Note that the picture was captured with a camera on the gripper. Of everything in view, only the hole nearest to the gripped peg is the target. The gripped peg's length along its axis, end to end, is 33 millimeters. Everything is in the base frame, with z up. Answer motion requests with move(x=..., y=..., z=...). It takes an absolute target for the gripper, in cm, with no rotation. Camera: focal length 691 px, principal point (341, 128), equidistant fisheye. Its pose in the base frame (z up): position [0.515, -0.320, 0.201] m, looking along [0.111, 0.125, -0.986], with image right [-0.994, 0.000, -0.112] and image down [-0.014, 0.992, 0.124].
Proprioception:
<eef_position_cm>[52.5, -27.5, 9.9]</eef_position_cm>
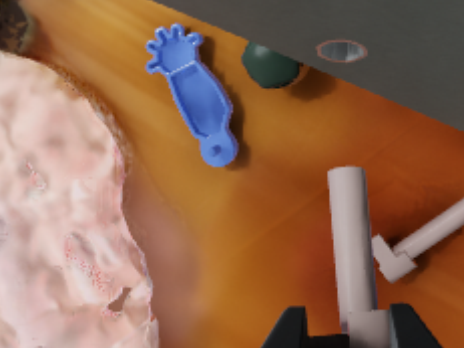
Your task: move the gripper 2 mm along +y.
move(x=52.5, y=-27.3, z=9.9)

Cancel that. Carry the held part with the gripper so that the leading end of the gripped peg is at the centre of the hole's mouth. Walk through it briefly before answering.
Now at [52.5, -27.5, 9.9]
Move by [0.2, -2.0, -1.2]
x: 52.5 + 0.2 = 52.7
y: -27.5 - 2.0 = -29.5
z: 9.9 - 1.2 = 8.7
Final answer: move(x=52.7, y=-29.5, z=8.7)
